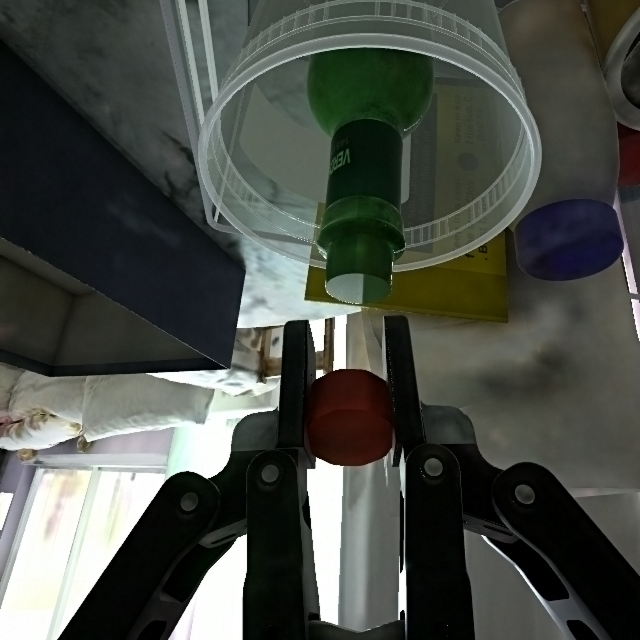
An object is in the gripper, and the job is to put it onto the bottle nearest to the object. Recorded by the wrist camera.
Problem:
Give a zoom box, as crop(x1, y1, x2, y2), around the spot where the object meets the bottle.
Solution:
crop(230, 200, 510, 480)
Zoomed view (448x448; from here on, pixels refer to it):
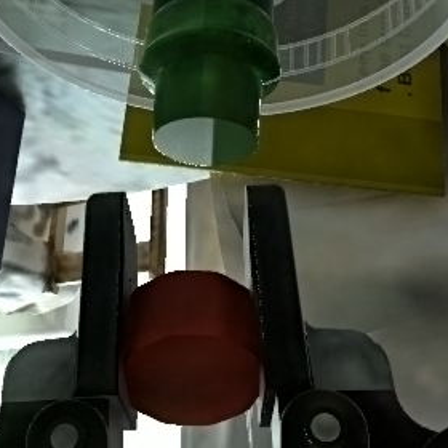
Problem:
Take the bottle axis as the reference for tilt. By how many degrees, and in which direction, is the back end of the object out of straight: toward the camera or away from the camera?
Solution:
30°, toward the camera
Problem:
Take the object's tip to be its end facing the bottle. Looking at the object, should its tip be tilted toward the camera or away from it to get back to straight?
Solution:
toward
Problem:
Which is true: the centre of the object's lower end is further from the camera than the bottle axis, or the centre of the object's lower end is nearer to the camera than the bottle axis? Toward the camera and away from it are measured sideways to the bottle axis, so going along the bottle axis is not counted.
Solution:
Further
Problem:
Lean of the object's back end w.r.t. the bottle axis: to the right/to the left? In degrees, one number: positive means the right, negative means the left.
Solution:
+4
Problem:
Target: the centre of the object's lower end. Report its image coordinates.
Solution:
[190, 317]
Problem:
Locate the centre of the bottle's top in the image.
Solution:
[204, 143]
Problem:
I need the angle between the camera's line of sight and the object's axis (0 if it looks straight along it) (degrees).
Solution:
46
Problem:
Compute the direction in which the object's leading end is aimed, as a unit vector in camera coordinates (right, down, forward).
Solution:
[0.03, -0.60, 0.80]
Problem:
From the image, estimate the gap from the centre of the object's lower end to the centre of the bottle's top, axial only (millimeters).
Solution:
33.2
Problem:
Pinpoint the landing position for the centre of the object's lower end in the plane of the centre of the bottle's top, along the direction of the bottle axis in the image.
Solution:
[201, 147]
